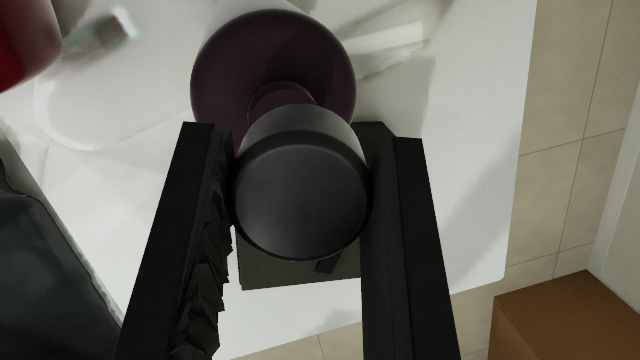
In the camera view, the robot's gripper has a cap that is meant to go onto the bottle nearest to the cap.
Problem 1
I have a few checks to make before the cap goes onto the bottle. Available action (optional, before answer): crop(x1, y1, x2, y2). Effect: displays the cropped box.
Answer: crop(200, 60, 400, 260)
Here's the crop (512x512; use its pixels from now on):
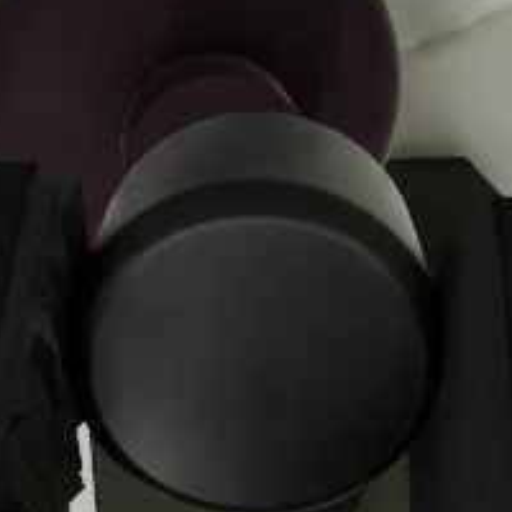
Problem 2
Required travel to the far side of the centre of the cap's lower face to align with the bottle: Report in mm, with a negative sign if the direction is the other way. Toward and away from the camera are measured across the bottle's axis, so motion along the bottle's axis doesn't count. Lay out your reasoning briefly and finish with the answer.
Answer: Leading end at (259, 264), bottle at (220, 168)
Gap along the axis ≈ 32.7 mm
Pushed straight on, it lands at (220, 157)
Its miss has a component of 10.5 px to the near side
Scale that way ≈ 6.85 px/mm
Offset = 10.5 / 6.85 = 1.5 mm
Final answer: 1.5
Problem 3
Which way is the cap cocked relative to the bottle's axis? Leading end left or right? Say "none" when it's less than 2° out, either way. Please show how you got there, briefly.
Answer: Leading end at (259, 264)
20 mm back along its center line: (256, 355)
If it were straight, that would be at (294, 363)
The difference has a component of 33.0 px left
At about 11.08 px/mm, that's 33.0 / 11.08 = 3.0 mm
Its rear end leans asin(3.0 / 20) = 9° that way, so its leading end points right
Final answer: right
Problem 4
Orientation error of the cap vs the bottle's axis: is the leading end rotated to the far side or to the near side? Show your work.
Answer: Leading end at (259, 264)
20 mm back along its center line: (256, 355)
If it were straight, that would be at (294, 363)
The difference has a component of 18.4 px to the near side
At about 9.18 px/mm, that's 18.4 / 9.18 = 2.0 mm
Its rear end leans asin(2.0 / 20) = 6° that way, so its leading end points to the far side
Final answer: far side
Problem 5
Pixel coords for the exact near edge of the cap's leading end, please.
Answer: (209, 116)
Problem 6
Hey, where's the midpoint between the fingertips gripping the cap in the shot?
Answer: (259, 275)
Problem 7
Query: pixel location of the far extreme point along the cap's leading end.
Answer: (302, 392)
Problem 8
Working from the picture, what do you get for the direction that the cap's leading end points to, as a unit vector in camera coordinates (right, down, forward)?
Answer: [-0.03, -0.45, 0.89]
